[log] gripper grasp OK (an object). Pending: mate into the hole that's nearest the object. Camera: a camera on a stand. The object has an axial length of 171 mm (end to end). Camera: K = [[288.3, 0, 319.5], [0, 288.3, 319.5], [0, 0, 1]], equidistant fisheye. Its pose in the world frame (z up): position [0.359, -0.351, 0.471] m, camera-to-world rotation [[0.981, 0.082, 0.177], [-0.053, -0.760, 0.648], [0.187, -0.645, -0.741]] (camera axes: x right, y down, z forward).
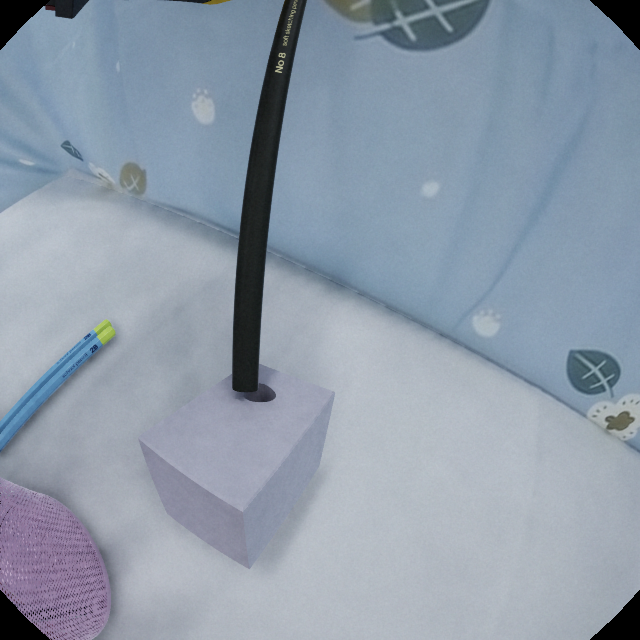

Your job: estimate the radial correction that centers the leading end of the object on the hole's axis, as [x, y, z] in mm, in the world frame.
[4.0, 2.0, -1.1]
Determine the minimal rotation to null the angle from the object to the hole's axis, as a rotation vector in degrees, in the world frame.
[10, 1, 0]
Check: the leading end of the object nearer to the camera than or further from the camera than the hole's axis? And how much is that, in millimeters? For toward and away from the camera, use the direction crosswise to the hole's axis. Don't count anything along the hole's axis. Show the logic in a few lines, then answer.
Leading end at (245, 387), hole at (259, 392)
Gap along the axis ≈ 3.3 mm
Pushed straight in, it lands at (245, 396)
Its miss has a component of 4.3 px nearer to the camera
Scale that way ≈ 2.09 px/mm
Offset = 4.3 / 2.09 = 2.1 mm
Answer: 2.1 mm nearer
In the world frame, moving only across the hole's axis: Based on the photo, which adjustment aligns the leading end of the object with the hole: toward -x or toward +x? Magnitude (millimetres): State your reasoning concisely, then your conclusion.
Move to the right ≈ 4.1 mm, along [1.00, 0.04, -0.02]
Move further from the camera ≈ 2.1 mm, along [-0.05, 0.88, -0.47]
x: 4.1 × 1.0 + 2.1 × -0.05 = 4.0 mm
Answer: 4.0 mm +x
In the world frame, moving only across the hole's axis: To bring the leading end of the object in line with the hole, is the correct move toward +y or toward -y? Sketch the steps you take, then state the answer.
Move to the right ≈ 4.1 mm, along [1.00, 0.04, -0.02]
Move further from the camera ≈ 2.1 mm, along [-0.05, 0.88, -0.47]
y: 4.1 × 0.04 + 2.1 × 0.88 = 2.0 mm
Answer: +y
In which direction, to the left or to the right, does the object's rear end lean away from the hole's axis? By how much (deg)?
0 degrees
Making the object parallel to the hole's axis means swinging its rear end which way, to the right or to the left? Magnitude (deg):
0 degrees
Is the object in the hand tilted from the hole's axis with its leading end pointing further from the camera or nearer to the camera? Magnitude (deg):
10 degrees nearer
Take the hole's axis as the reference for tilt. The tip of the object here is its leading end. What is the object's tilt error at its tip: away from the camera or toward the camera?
The tip is off by 10° toward the camera.
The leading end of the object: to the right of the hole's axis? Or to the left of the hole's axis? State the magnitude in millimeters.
4.1 mm left
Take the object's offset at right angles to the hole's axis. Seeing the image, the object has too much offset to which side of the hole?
The left
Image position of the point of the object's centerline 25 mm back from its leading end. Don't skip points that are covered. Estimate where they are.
(248, 295)
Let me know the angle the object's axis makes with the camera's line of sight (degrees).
65
